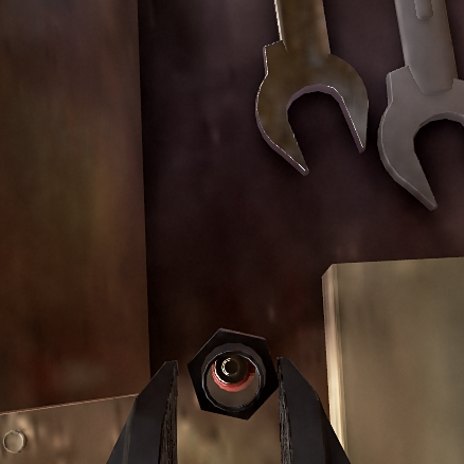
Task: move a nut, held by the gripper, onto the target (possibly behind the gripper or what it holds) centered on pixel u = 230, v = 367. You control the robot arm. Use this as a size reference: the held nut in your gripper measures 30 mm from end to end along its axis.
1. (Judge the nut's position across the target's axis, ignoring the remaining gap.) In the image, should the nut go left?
Yes
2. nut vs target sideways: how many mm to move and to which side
1.2 mm, left
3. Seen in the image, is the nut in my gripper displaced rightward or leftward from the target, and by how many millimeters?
Rightward, 1.2 mm
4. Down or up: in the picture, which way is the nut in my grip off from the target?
down
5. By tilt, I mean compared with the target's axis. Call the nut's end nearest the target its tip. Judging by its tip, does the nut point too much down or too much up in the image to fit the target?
up
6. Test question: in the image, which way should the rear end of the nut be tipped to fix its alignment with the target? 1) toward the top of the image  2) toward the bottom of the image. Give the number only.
1
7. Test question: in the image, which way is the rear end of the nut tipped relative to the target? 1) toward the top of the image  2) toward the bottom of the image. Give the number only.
2
